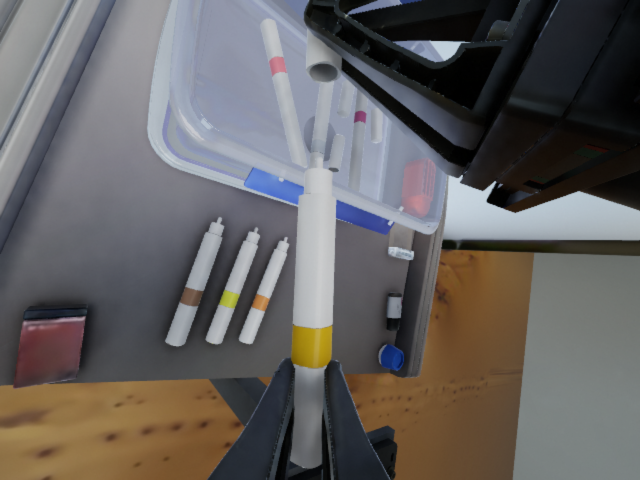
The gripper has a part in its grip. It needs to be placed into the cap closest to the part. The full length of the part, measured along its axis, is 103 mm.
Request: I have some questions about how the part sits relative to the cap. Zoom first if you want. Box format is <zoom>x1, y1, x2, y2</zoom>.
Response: <zoom>150, 0, 420, 270</zoom>
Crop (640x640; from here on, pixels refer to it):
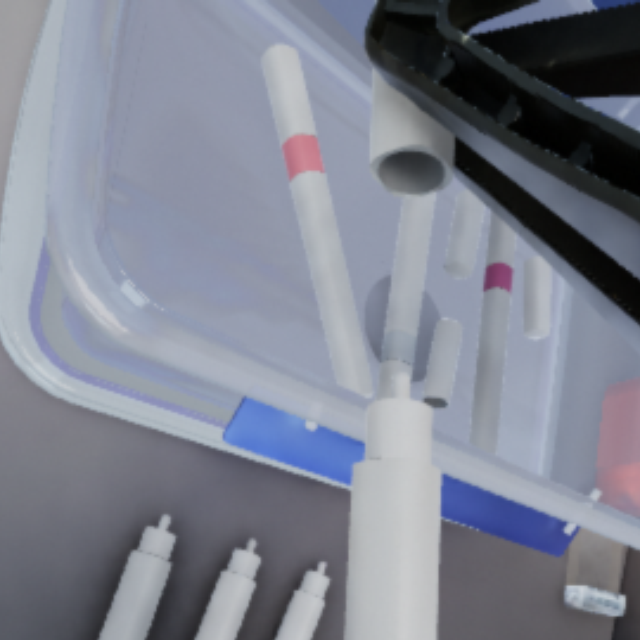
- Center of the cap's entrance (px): [411, 173]
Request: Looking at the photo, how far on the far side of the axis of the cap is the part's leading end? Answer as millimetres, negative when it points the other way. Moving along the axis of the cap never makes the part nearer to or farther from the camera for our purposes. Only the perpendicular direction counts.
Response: -3.7
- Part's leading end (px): [401, 372]
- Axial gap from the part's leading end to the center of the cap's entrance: 33.7 mm
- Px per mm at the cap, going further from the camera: 3.9
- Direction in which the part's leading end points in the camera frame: [0.04, -0.99, 0.12]
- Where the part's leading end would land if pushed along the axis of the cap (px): [408, 158]
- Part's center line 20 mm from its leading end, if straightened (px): [396, 499]
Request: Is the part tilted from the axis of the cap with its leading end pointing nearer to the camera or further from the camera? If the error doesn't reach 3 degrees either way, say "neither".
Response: Further
